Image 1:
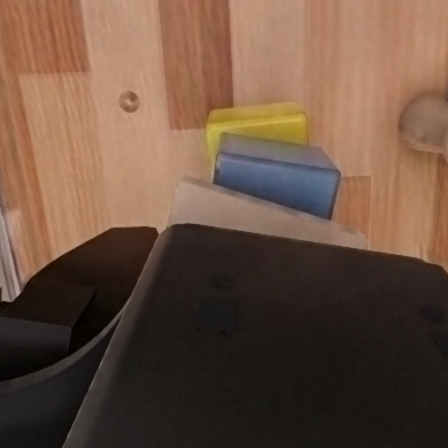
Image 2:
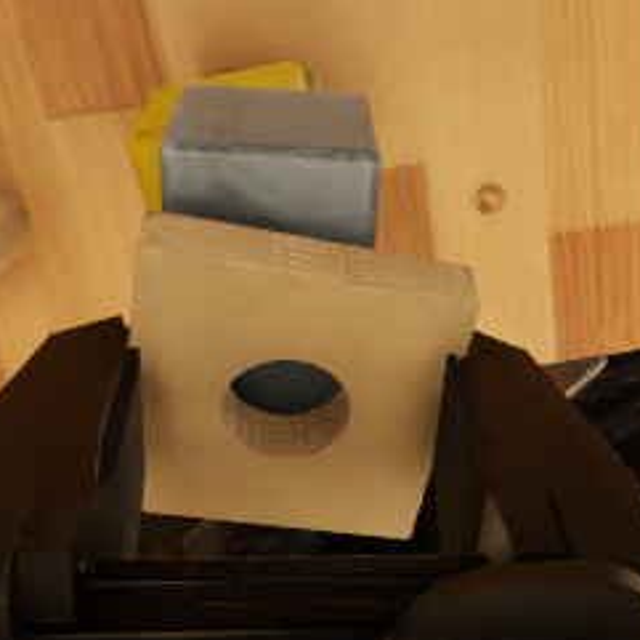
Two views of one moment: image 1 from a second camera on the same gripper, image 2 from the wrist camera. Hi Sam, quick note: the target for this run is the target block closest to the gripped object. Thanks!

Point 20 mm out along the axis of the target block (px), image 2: (264, 426)

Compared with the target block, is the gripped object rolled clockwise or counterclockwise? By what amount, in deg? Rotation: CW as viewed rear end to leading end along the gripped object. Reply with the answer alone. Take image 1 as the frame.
Clockwise, 7°

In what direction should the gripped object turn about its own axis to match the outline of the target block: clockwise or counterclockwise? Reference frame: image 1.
Counterclockwise
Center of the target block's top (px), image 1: (258, 281)
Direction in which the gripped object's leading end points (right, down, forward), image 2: [-0.10, -0.56, 0.82]

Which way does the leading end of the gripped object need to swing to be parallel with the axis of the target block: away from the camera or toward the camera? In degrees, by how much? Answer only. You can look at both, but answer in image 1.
Toward, 7°

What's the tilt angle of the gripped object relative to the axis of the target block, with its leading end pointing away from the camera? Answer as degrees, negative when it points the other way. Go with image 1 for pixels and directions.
7
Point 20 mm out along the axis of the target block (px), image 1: (262, 321)
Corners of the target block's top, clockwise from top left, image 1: (216, 151), (344, 171), (293, 388), (184, 374)
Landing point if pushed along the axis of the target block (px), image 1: (246, 279)
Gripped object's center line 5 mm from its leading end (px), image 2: (289, 390)

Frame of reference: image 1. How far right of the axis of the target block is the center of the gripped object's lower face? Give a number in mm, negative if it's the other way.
-3.0
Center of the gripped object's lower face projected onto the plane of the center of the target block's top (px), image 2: (289, 348)
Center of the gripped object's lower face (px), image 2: (289, 367)
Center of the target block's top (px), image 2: (268, 347)
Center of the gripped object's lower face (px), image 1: (246, 289)

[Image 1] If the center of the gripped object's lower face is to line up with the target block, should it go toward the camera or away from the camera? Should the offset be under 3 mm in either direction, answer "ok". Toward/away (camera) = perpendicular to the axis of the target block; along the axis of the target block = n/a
ok
